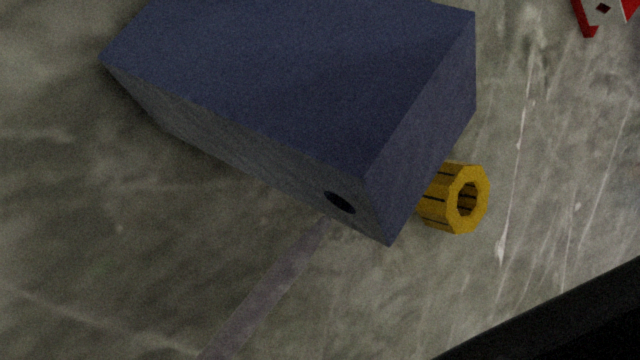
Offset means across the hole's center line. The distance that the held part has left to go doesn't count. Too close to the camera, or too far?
Too close.

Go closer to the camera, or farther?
Farther.

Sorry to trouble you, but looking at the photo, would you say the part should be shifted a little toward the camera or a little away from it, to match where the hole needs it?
away

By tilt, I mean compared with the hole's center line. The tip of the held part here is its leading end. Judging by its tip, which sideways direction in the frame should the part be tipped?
Left

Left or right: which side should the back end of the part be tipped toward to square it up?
Right
